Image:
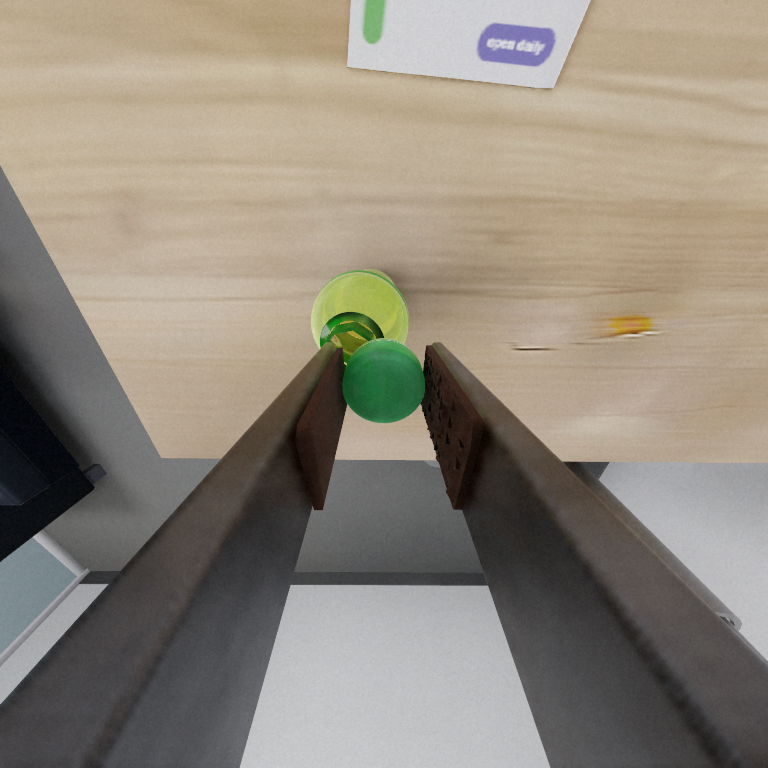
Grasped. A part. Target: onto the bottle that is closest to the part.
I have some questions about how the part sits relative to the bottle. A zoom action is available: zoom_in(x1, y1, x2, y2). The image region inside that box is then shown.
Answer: zoom_in(270, 240, 500, 470)
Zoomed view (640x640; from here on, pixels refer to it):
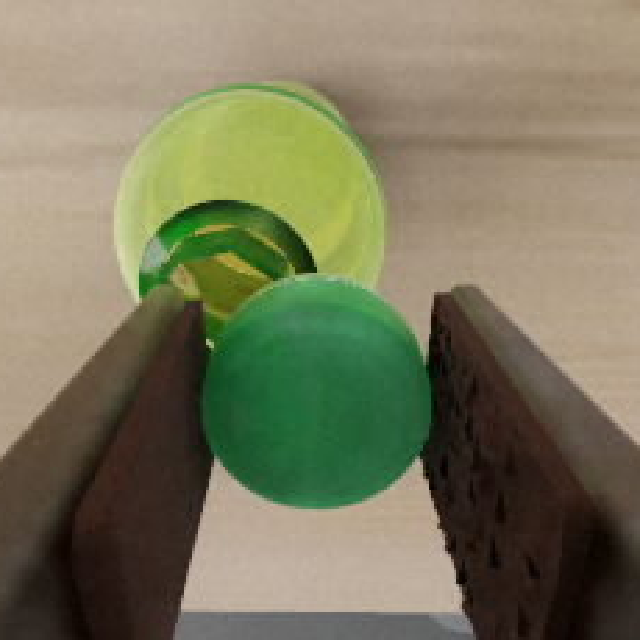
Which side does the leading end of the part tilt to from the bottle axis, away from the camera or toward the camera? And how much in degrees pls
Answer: 1° away
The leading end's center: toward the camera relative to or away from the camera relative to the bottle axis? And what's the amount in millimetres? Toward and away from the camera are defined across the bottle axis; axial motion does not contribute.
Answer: 0.5 mm away
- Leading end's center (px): (316, 371)
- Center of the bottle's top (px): (220, 319)
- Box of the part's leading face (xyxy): [215, 272, 415, 457]
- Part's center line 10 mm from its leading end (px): (316, 401)
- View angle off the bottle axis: 21°
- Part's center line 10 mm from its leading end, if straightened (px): (316, 402)
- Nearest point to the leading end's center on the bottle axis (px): (209, 347)
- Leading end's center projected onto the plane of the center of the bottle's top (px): (316, 340)
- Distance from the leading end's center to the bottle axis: 15.7 mm
